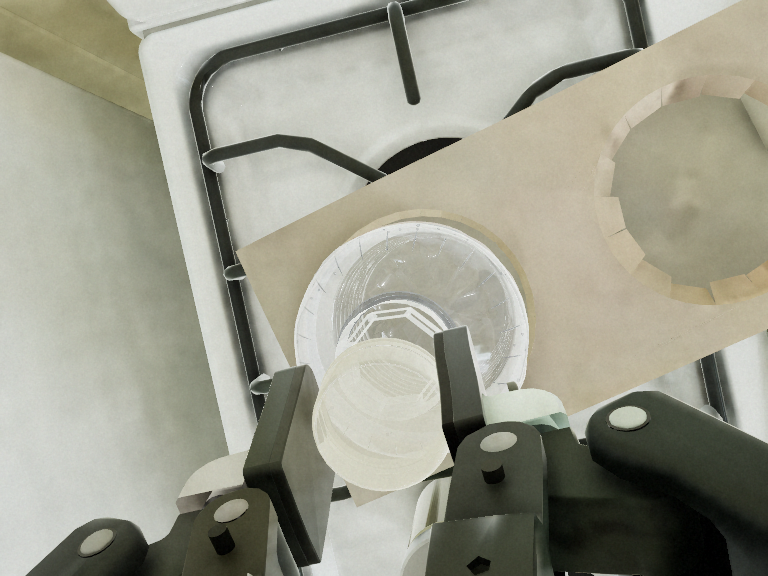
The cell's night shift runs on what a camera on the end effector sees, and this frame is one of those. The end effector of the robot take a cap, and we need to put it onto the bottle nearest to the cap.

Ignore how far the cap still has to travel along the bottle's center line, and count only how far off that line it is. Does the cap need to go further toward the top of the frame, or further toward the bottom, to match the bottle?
Further toward the top
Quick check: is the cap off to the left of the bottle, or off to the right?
It's off to the left.
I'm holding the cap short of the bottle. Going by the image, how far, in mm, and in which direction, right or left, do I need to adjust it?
1.2 mm, right
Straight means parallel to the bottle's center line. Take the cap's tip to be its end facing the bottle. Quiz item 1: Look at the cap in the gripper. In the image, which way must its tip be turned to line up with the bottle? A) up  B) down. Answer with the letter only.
B
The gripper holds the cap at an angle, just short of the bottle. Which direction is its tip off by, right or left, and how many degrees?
Left, 3 degrees
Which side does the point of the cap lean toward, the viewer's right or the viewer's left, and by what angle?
The viewer's left, 3°
